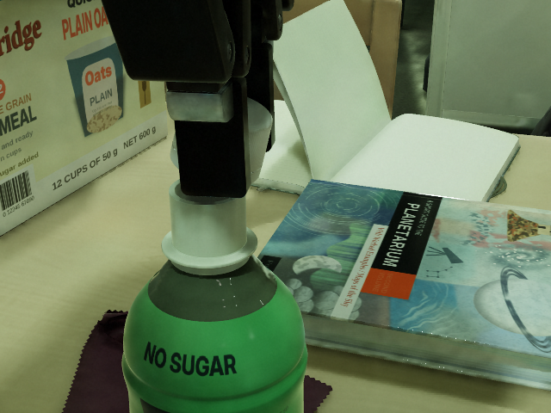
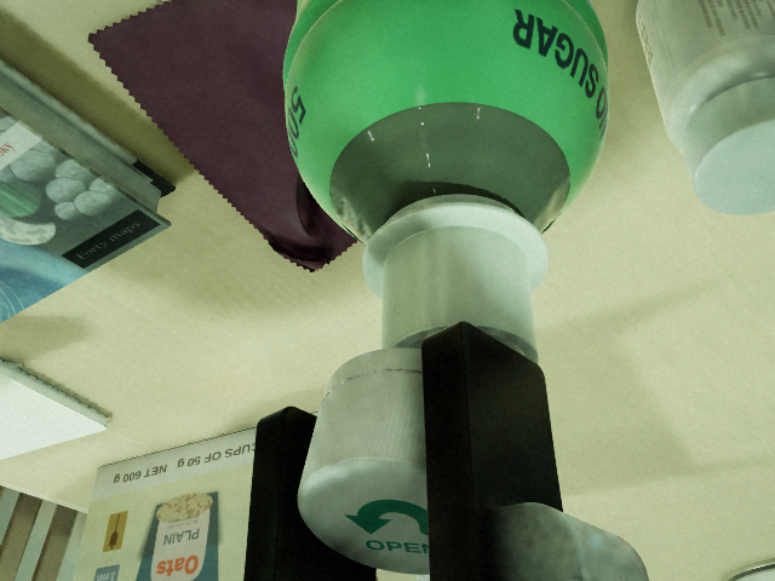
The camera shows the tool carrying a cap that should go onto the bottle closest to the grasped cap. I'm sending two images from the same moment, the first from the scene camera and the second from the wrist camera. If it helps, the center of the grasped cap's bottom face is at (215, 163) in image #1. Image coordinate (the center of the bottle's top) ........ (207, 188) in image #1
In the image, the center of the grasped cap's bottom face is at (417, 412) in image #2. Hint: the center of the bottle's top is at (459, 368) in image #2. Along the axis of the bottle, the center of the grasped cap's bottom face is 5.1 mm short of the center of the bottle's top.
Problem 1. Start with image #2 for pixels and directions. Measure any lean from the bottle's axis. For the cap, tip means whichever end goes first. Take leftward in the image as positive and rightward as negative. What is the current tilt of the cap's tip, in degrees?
-9°
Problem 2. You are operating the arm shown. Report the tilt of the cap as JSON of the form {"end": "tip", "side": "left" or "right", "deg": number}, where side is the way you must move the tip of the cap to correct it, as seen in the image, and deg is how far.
{"end": "tip", "side": "left", "deg": 9}
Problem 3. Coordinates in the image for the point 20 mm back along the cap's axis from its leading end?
(395, 520)
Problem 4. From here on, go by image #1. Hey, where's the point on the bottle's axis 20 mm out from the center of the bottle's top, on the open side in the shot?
(204, 130)
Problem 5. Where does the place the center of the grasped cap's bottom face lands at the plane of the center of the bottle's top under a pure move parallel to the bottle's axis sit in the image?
(215, 177)
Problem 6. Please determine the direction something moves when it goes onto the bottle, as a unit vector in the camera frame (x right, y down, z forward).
[0.00, 0.90, 0.44]
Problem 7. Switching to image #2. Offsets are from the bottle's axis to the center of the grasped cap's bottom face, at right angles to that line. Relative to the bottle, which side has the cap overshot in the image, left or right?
Left
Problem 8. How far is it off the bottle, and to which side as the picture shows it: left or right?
7.1 mm to the left
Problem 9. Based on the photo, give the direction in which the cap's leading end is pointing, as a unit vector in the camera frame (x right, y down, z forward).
[0.18, -0.67, 0.72]
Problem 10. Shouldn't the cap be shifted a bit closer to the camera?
Yes
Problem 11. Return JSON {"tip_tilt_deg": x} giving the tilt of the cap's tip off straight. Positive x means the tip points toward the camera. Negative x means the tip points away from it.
{"tip_tilt_deg": -12}
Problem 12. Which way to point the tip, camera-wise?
Toward the camera.
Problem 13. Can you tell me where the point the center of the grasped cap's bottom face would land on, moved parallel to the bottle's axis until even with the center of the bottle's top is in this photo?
(416, 384)
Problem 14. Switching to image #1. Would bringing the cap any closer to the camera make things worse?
No
